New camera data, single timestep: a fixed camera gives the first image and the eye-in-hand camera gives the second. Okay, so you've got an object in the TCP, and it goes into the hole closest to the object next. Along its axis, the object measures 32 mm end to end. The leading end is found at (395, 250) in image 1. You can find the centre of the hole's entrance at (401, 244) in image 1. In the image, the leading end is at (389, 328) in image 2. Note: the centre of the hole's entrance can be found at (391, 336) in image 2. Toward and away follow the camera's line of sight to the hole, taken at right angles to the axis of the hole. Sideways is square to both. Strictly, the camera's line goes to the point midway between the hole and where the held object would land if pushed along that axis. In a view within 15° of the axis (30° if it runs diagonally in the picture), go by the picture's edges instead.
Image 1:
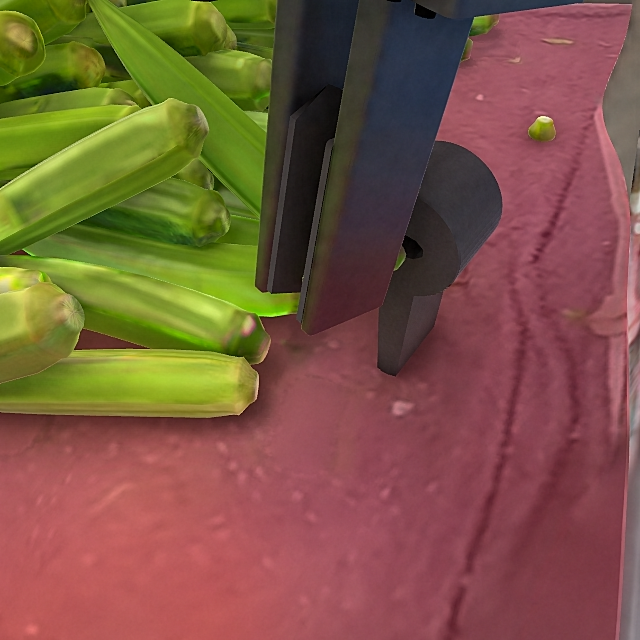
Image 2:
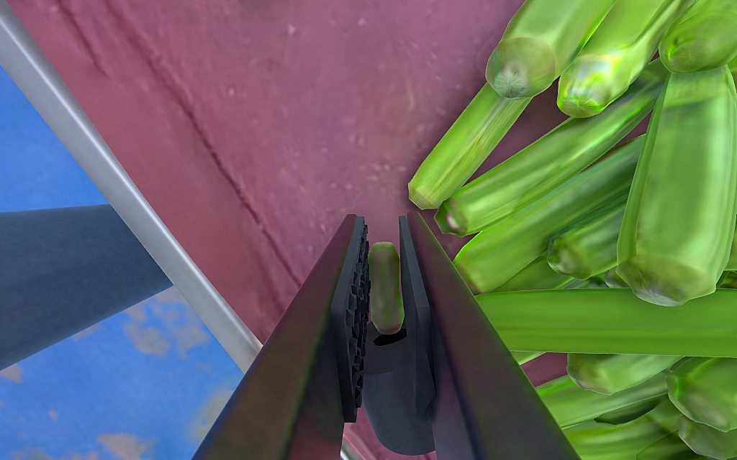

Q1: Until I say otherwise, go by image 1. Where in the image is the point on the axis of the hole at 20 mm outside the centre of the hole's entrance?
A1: (365, 284)
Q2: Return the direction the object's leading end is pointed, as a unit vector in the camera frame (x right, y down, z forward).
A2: [0.72, -0.36, 0.60]
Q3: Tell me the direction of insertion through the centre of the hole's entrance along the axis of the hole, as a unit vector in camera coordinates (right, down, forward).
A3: [0.55, -0.58, 0.60]
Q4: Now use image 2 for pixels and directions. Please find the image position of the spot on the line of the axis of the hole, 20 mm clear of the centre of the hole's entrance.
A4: (371, 285)
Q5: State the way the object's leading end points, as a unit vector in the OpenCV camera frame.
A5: [0.13, 0.94, 0.31]
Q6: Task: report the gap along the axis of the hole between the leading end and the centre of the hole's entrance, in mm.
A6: 2.9 mm
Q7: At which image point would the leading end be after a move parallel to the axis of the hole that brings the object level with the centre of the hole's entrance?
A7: (392, 336)
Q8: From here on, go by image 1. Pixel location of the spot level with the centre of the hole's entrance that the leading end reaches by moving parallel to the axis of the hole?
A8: (400, 245)
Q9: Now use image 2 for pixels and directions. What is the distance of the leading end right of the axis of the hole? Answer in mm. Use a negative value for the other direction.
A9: 0.3
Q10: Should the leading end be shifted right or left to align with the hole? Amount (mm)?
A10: left, 0.3 mm
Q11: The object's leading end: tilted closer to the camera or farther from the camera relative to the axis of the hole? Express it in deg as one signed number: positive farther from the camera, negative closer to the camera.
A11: 11
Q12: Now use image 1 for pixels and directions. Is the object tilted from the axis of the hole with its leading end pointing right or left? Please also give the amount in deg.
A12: right, 16°
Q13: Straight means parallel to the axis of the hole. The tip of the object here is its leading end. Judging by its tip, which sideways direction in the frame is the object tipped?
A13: Right
